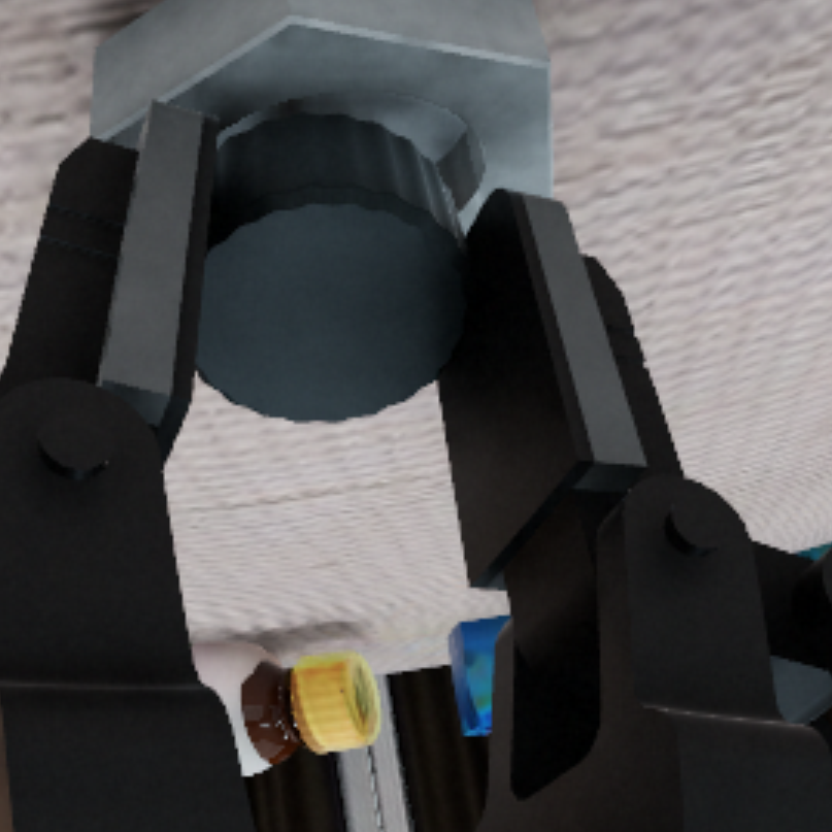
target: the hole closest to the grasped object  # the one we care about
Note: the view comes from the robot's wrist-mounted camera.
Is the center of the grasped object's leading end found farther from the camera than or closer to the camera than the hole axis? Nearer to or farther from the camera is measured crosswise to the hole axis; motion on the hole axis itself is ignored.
closer
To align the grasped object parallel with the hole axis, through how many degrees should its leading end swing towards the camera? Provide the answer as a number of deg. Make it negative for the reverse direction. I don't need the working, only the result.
24.4
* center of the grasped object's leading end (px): [314, 237]
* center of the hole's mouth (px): [338, 184]
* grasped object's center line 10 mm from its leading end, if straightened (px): [323, 316]
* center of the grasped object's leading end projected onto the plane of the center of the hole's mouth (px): [308, 178]
